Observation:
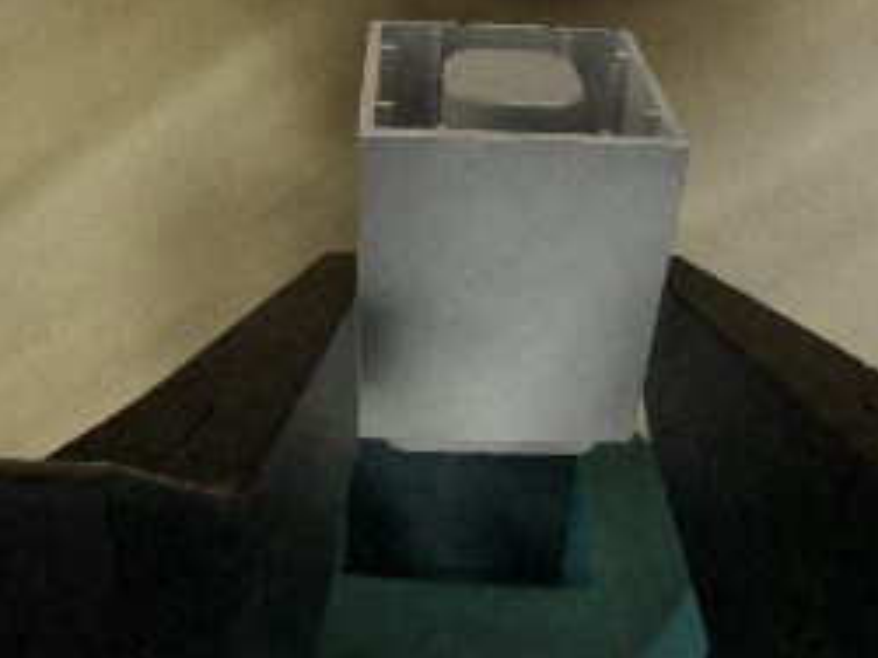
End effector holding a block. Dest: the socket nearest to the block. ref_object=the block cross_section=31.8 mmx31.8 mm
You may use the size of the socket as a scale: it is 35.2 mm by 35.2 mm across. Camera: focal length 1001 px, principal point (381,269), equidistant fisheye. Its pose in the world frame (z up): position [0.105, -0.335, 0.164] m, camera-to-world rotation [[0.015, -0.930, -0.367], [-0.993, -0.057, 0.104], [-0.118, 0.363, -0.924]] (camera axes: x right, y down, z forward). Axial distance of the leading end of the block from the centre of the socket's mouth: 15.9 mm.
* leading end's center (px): (486,383)
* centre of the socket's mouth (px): (455,500)
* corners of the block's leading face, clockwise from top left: (387,320), (574,325), (600,456), (381,452)
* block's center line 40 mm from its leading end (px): (511,99)
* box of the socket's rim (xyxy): [301, 426, 593, 589]
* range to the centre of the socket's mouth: 13.6 cm
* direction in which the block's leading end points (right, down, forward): [-0.01, 0.83, 0.56]
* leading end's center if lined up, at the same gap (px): (460,396)
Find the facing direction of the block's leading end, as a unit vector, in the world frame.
[-0.98, 0.02, -0.21]
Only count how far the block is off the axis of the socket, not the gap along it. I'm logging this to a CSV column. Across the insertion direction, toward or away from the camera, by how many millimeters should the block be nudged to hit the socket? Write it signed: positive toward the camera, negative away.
3.8
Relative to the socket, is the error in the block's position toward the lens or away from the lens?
Away from the lens
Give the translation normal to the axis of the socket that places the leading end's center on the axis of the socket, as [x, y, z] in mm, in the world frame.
[0.0, 3.2, 3.8]
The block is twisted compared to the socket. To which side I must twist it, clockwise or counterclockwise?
Clockwise
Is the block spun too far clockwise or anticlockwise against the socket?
anticlockwise
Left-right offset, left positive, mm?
-3.2 mm
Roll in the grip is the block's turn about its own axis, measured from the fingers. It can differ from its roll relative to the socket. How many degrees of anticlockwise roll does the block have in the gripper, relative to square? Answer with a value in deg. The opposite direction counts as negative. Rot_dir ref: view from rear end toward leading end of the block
-1
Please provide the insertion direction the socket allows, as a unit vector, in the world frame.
[-1.00, -0.01, 0.00]
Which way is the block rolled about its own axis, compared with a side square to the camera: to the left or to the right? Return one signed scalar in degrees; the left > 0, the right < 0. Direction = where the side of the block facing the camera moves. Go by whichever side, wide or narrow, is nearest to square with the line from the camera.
-7
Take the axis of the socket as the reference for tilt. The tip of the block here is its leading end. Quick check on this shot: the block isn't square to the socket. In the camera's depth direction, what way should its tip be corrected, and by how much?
Toward the camera, 12°
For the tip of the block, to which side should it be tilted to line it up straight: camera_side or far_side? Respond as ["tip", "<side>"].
["tip", "camera_side"]
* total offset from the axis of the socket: 5.0 mm
